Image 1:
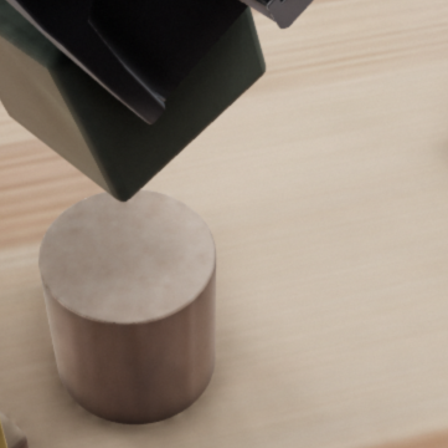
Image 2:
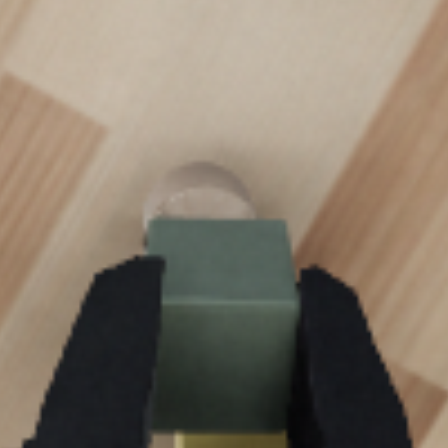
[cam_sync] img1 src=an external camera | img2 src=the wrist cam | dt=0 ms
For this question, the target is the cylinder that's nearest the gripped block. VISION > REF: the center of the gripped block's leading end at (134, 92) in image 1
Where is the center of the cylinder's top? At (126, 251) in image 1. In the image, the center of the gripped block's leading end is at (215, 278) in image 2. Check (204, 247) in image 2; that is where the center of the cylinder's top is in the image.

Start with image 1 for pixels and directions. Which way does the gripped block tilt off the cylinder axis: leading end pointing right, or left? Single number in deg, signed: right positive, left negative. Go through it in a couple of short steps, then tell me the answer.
Leading end at (134, 92)
10 mm back along its center line: (113, 45)
If it were straight, that would be at (131, 36)
The difference has a component of 18.5 px left
At about 7.5 px/mm, that's 18.5 / 7.5 = 2.5 mm
Its back end leans asin(2.5 / 10) = 14° that way, so its leading end points right
Answer: +14
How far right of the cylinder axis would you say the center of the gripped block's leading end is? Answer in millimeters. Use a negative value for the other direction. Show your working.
Leading end at (134, 92), cylinder at (126, 251)
Gap along the axis ≈ 31.7 mm
Pushed straight on, it lands at (143, 242)
Its miss has a component of 17.0 px right
Scale that way ≈ 6.22 px/mm
Offset = 17.0 / 6.22 = 2.7 mm
Answer: +2.7
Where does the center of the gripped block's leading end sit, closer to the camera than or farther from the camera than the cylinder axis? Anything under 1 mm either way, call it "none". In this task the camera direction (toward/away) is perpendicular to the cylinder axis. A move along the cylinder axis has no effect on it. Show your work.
Image 1: leading end at (134, 92), cylinder at (126, 251)
Image 2: leading end at (215, 278), cylinder at (204, 247)
Let g be the gap along the axis, d the offset away from image 1's camera, and s the offset to the right in image 1
s ≈ 2.7 mm
In image 1 it looks 21.9 mm out along the axis: 0.65 g + 0.76 d - 0.01 s = 21.9
In image 2 it looks 6.3 mm out along the axis: 0.29 g - 0.73 d - 0.62 s = 6.3
Solving: g = 31.8 mm, d = 1.7 mm
Answer: Farther
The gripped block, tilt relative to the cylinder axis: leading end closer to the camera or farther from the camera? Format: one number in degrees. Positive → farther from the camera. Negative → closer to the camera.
+8
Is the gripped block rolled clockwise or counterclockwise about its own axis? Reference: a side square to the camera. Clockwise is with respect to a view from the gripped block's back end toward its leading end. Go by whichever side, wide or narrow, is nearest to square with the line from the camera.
Counterclockwise
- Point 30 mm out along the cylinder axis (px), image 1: (116, 111)
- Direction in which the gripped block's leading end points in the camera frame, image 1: [0.28, 0.59, 0.76]
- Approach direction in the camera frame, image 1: [0.05, 0.72, 0.69]
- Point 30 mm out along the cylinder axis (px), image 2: (212, 291)
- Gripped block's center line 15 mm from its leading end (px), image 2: (216, 326)
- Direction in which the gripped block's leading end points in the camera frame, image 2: [-0.05, -0.40, 0.92]
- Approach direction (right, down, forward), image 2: [-0.10, -0.13, 0.99]
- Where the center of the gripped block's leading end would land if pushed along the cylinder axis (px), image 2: (206, 233)
